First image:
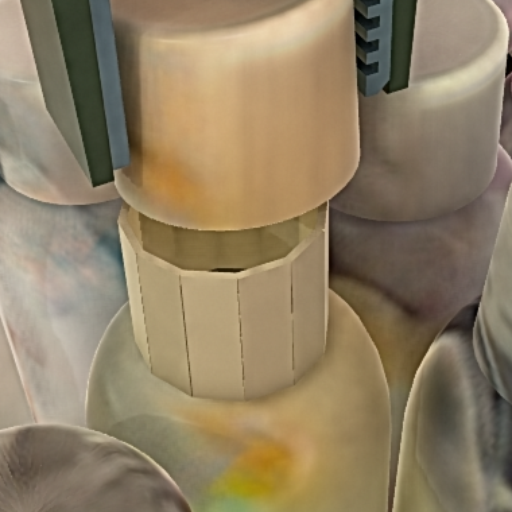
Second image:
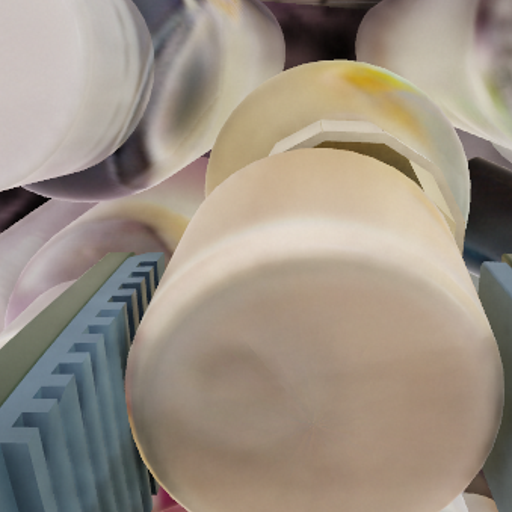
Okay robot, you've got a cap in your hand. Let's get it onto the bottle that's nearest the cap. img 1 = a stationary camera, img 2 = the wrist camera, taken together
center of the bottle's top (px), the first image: (222, 207)
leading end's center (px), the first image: (234, 162)
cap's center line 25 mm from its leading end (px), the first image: (219, 23)
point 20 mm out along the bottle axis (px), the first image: (215, 107)
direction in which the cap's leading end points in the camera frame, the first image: [0.19, 0.81, 0.56]
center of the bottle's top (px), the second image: (349, 247)
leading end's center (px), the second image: (318, 286)
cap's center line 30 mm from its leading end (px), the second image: (319, 410)
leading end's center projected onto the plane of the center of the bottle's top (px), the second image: (318, 278)
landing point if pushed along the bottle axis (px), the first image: (235, 182)
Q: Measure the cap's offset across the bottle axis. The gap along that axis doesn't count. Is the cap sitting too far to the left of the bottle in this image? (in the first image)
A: No
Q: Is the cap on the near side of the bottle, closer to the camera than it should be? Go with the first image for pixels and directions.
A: No
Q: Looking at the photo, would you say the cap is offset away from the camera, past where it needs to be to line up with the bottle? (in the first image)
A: Yes
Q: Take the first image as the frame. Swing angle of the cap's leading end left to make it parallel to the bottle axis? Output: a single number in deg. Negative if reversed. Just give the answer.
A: 2.3
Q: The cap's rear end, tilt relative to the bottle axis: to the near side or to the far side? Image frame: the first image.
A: far side
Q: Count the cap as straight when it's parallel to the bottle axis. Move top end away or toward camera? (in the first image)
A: toward
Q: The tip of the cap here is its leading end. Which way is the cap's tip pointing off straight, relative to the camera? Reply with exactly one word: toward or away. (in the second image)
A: toward
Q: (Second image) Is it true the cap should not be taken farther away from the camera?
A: Yes
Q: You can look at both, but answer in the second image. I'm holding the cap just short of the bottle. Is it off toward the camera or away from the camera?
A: It's off away from the camera.
